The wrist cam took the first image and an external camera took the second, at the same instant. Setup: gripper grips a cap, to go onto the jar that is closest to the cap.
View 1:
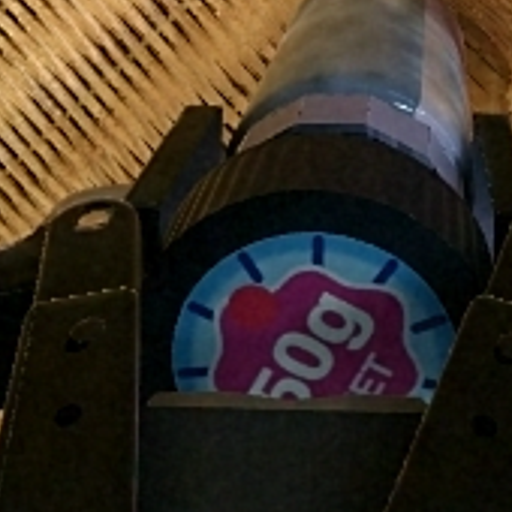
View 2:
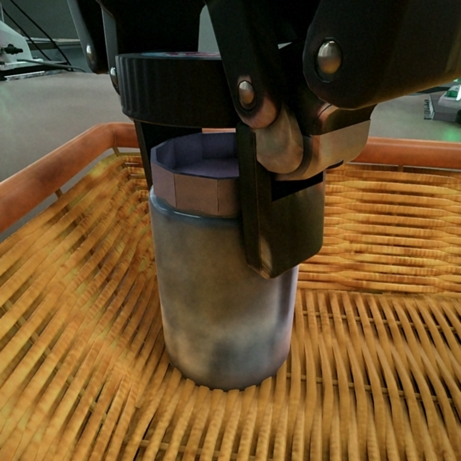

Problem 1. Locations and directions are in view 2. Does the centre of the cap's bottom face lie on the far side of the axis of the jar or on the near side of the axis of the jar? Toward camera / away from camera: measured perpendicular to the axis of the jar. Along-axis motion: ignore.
near side
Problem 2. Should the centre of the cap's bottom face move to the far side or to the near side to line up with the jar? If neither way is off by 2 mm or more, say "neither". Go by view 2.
neither
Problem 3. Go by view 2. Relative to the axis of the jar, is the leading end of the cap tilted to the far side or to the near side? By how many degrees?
near side, 2°
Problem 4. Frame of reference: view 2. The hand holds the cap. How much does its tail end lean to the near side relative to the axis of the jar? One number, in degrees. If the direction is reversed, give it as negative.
-2
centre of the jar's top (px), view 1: (335, 246)
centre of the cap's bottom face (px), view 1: (326, 286)
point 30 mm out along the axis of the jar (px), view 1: (302, 406)
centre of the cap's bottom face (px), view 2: (219, 108)
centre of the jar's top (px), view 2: (227, 150)
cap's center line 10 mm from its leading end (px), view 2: (219, 69)
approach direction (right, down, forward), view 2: [-0.01, 0.87, 0.49]
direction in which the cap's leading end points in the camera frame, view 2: [0.00, 0.89, 0.46]
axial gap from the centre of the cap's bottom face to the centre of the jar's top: 12.2 mm
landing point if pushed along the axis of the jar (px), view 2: (219, 151)
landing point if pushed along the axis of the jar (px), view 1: (337, 233)
